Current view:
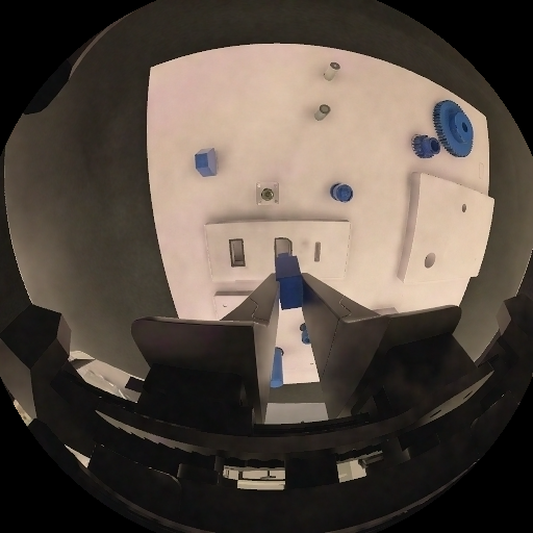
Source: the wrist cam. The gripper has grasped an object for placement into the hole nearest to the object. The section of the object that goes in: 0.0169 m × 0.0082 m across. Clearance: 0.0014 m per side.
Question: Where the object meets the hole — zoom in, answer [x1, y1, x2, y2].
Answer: [220, 200, 330, 310]
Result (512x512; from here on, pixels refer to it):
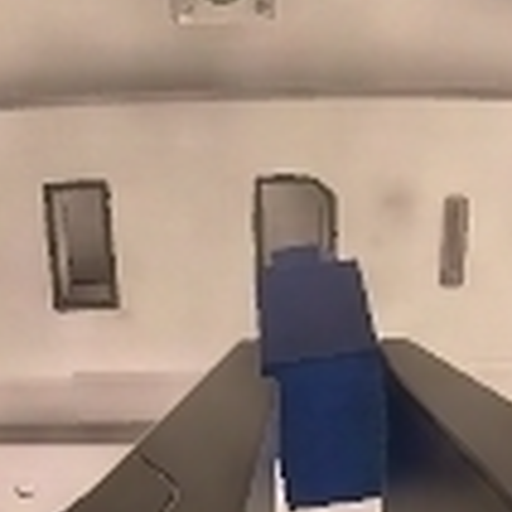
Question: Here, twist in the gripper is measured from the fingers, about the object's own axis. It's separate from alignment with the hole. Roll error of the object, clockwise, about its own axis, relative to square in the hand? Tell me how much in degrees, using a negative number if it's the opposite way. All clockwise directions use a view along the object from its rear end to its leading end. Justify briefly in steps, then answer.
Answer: Across its leading end, its midline runs from (280, 306) to (342, 296)
Square in the fingers, that would run from (279, 302) to (342, 300)
So it's rolled about 9° counterclockwise
Answer: -9
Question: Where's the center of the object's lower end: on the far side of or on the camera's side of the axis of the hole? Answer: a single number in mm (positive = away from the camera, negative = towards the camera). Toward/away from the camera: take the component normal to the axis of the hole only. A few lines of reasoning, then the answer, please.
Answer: Leading end at (311, 301), hole at (295, 239)
Gap along the axis ≈ 39.7 mm
Pushed straight in, it lands at (292, 205)
Its miss has a component of 33.7 px towards the camera
Scale that way ≈ 5.56 px/mm
Offset = 33.7 / 5.56 = 6.1 mm
Answer: -6.1
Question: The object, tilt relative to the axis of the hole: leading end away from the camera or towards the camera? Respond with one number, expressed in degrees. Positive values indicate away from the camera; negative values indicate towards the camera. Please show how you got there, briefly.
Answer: Leading end at (311, 301)
20 mm back along its center line: (326, 398)
If it were straight, that would be at (325, 375)
The difference has a component of 24.0 px away from the camera
At about 7.89 px/mm, that's 24.0 / 7.89 = 3.0 mm
Its rear end leans asin(3.0 / 20) = 9° that way, so its leading end points towards the camera
Answer: -9
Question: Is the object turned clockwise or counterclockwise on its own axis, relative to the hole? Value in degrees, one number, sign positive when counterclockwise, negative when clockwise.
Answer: 9
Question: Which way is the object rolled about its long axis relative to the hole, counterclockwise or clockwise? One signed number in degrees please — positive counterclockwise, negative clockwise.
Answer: 9
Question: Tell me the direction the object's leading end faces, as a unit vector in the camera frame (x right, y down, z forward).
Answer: [0.00, -0.55, 0.84]
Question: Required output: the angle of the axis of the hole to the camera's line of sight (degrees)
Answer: 20
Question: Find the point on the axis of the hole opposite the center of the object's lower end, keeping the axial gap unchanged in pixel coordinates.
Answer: (314, 343)
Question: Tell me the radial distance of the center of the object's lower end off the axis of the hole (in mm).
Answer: 6.1
